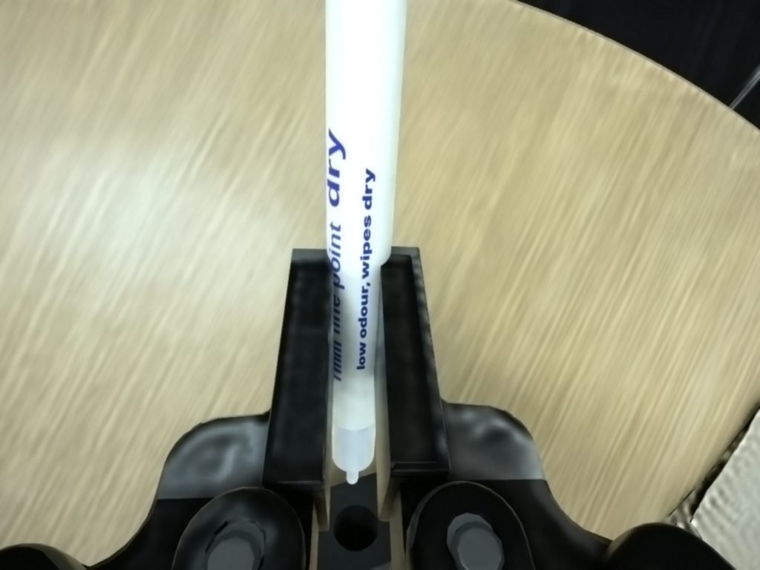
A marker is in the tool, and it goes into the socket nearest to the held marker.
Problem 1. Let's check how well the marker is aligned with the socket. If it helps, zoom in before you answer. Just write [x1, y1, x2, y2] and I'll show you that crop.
[260, 350, 480, 570]
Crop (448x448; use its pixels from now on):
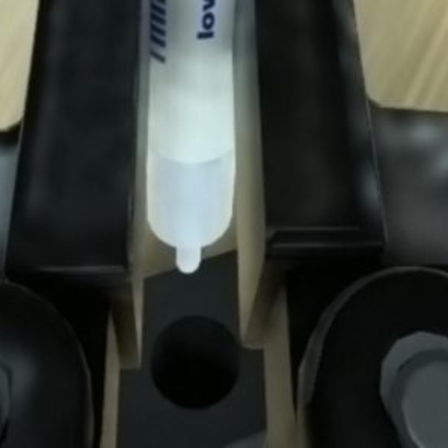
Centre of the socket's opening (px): (195, 360)
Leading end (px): (187, 267)
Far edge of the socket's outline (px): (197, 315)
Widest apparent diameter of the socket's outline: 94 px
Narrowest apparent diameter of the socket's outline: 91 px
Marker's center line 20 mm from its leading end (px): (191, 153)
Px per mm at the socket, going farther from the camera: 7.4
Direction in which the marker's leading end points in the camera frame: [-0.05, 0.85, 0.52]
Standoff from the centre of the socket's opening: 25.5 mm
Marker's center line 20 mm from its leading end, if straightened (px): (193, 157)
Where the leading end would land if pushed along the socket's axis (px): (182, 379)
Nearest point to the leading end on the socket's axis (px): (202, 248)

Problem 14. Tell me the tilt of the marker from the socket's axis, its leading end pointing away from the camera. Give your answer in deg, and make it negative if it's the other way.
-1

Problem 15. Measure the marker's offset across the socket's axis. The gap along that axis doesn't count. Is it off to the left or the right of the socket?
left

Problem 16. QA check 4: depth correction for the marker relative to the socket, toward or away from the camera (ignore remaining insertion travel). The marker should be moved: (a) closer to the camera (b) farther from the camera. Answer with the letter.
b

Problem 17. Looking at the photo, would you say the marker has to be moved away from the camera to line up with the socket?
Yes

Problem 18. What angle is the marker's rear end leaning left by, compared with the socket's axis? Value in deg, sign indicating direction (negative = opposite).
1
